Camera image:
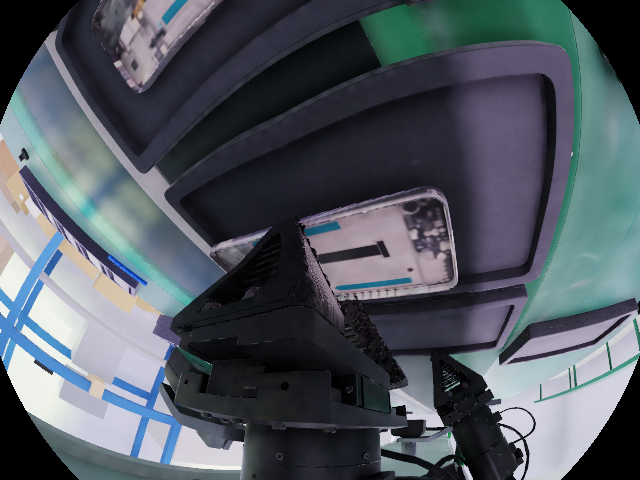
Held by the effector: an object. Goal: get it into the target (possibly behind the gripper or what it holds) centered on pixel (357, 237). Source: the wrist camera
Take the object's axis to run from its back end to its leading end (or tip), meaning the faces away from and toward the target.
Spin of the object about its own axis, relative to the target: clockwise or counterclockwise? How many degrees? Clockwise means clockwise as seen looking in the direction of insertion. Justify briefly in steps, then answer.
Across its leading end, its midline runs from [239, 273] to [452, 239]
Matched to the target, that would run from [237, 271] to [453, 243]
So it's rolled about 2° counterclockwise
Answer: counterclockwise, 2 degrees
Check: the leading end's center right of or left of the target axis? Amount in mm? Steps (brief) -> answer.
Leading end at [320, 262], target at [357, 237]
Gap along the axis ≈ 6.9 mm
Pushed straight in, it lands at [322, 254]
Its miss has a component of 30.2 px left
Scale that way ≈ 1.59 px/mm
Offset = 30.2 / 1.59 = 19.0 mm
Answer: left, 19.0 mm
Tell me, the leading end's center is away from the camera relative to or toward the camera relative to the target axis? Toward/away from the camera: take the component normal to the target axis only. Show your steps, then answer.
Leading end at [320, 262], target at [357, 237]
Gap along the axis ≈ 6.9 mm
Pushed straight in, it lands at [322, 254]
Its miss has a component of 24.5 px away from the camera
Scale that way ≈ 1.0 px/mm
Offset = 24.5 / 1.0 = 24.5 mm
Answer: away
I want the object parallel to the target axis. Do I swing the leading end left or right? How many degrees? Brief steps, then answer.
Leading end at [320, 262]
10 mm back along its center line: [316, 274]
If it were straight, that would be at [316, 274]
The difference has a component of 0.1 px left
At about 1.58 px/mm, that's 0.1 / 1.58 = 0.1 mm
Its back end leans asin(0.1 / 10) = 1° that way, so its leading end points right
Answer: left, 1 degree
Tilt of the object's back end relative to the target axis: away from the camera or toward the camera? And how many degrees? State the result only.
toward, 1 degree
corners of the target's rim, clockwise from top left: [175, 201], [553, 71], [528, 275], [276, 299]
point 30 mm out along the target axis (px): [350, 280]
